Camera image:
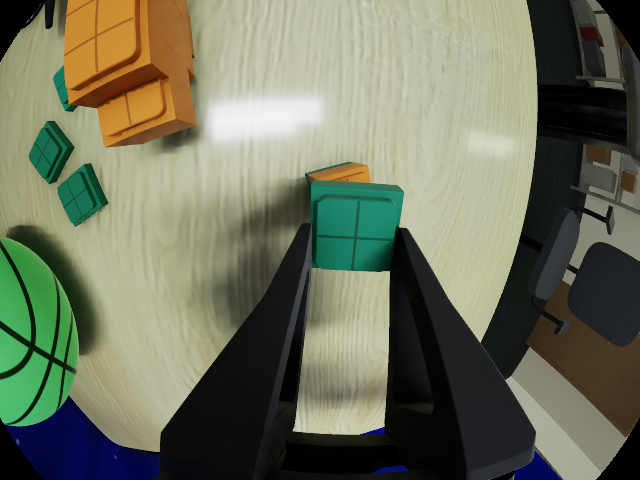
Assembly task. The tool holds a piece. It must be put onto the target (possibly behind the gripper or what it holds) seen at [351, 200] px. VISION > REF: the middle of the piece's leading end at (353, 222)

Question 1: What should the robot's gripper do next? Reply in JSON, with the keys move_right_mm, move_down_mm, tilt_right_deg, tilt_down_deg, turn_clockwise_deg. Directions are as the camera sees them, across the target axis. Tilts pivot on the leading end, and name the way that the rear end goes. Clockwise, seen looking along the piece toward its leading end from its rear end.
{"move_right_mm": 16.0, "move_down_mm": 1.6, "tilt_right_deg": 19, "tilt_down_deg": -4, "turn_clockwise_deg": -15}
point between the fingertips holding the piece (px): (354, 233)
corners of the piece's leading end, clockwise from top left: (313, 179), (398, 185), (387, 259), (311, 255)
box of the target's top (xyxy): [323, 171, 376, 229]
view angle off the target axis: 26.0 degrees
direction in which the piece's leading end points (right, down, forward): [0.06, -0.44, 0.90]
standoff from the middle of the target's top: 40.8 mm
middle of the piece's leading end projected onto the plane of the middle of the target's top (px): (323, 199)
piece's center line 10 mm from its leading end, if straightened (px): (364, 230)
